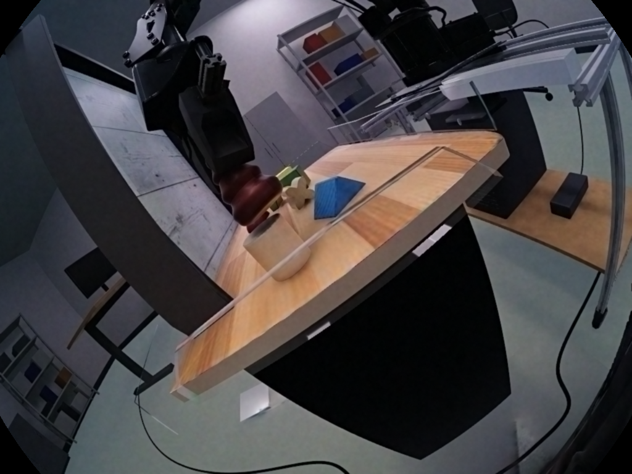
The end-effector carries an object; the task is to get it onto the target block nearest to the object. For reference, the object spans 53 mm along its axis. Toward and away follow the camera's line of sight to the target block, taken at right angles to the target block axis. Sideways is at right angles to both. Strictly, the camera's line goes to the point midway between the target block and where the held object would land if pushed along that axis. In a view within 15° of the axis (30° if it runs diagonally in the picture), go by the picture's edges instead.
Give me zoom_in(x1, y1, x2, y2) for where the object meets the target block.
zoom_in(220, 140, 350, 270)
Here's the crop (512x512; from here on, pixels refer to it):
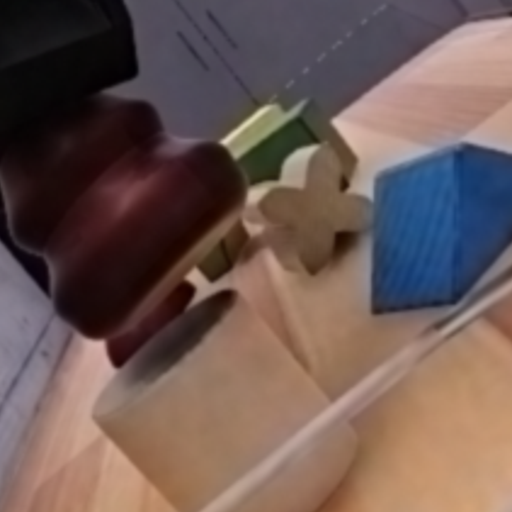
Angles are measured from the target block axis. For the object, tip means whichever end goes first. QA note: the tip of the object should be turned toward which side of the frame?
Left
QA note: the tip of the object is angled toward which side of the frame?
Right
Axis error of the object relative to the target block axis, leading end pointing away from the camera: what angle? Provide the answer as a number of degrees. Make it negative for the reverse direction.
-13
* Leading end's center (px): [181, 271]
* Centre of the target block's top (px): [160, 349]
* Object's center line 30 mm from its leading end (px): [37, 126]
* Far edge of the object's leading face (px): [185, 278]
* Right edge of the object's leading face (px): [256, 196]
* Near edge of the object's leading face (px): [175, 262]
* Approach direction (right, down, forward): [0.59, 0.73, 0.35]
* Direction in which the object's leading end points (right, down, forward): [0.71, 0.70, 0.13]
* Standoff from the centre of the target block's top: 7.3 mm
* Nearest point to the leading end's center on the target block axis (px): [128, 312]
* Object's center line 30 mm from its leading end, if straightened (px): [46, 106]
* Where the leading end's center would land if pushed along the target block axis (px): [214, 310]
